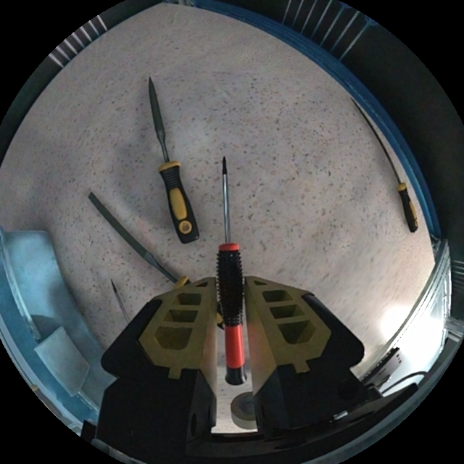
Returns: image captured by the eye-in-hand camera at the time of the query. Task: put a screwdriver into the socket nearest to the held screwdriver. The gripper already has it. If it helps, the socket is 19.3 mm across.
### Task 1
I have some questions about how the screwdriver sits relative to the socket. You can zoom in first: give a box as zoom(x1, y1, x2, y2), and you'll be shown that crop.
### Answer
zoom(150, 324, 290, 464)
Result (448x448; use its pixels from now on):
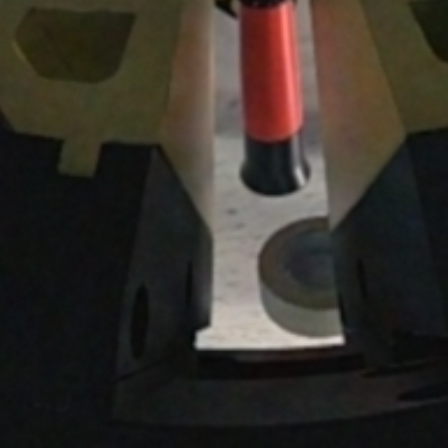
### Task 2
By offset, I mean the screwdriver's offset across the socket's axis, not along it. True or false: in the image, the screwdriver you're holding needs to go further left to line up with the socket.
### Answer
False
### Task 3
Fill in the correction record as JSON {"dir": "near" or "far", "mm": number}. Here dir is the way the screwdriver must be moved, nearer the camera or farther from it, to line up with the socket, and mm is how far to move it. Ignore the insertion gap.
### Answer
{"dir": "near", "mm": 4.8}
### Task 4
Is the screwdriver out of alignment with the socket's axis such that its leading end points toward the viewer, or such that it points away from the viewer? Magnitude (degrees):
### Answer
4° toward
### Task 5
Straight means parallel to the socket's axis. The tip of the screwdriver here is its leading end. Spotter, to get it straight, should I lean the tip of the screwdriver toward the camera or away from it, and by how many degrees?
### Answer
Away from the camera, 4°
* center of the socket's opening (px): (322, 260)
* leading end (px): (275, 176)
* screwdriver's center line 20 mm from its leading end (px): (271, 113)
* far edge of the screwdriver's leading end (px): (276, 154)
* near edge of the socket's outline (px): (323, 291)
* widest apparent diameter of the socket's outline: 80 px
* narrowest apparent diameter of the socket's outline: 58 px
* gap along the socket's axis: 32.5 mm
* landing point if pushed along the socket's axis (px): (279, 247)
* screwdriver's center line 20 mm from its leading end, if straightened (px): (272, 118)
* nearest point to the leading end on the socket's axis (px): (325, 191)
